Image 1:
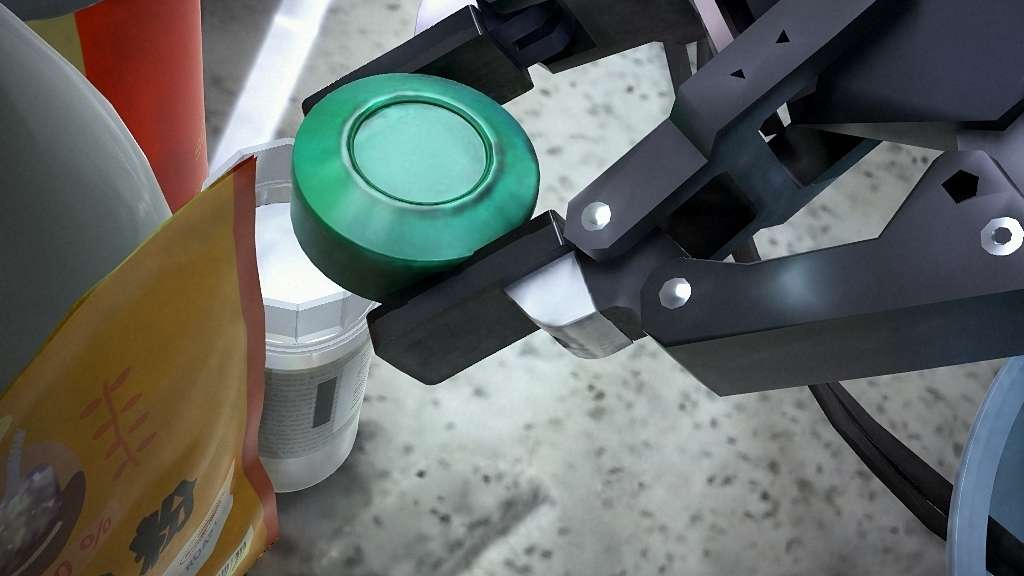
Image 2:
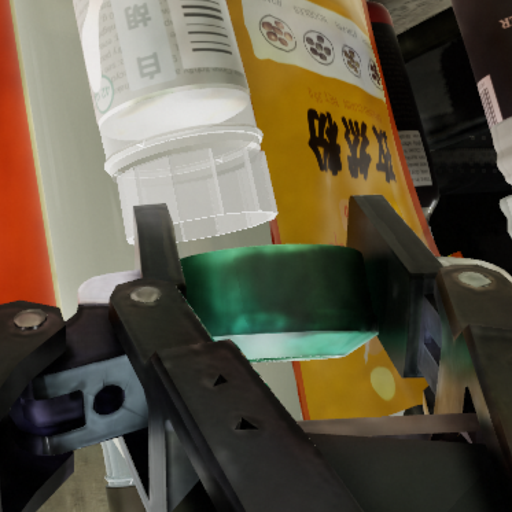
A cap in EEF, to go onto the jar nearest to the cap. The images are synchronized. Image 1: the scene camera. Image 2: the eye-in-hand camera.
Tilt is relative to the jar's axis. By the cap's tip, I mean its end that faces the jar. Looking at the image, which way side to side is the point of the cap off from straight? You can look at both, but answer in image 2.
Right

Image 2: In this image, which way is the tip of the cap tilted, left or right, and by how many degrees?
Right, 7 degrees

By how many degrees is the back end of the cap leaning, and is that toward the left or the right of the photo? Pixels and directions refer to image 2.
7°, toward the left.

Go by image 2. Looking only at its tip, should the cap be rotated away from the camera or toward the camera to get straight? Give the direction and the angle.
Toward the camera, 4°

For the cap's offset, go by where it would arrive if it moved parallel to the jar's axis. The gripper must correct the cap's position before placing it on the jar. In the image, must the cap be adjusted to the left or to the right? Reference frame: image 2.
To the left

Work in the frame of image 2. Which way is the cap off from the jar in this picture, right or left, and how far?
Right, 12 mm

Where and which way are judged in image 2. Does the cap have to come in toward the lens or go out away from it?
out

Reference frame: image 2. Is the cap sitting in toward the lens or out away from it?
in
